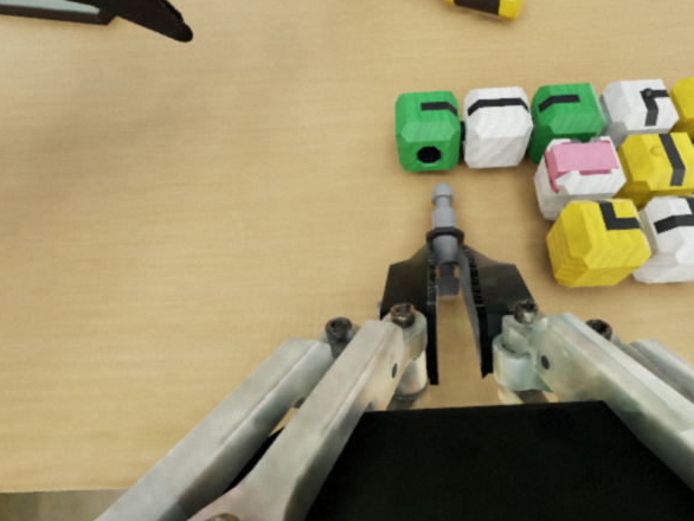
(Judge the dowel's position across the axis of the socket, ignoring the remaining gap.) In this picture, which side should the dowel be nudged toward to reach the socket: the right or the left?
It should be nudged toward the left.

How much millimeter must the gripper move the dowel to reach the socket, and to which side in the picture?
5 mm to the left

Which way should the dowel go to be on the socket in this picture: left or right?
left

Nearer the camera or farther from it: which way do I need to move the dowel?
Nearer the camera.

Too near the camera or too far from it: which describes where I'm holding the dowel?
Too far from it.

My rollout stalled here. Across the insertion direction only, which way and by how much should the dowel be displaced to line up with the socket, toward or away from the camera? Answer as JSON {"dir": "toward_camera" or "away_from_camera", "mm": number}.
{"dir": "toward_camera", "mm": 3}
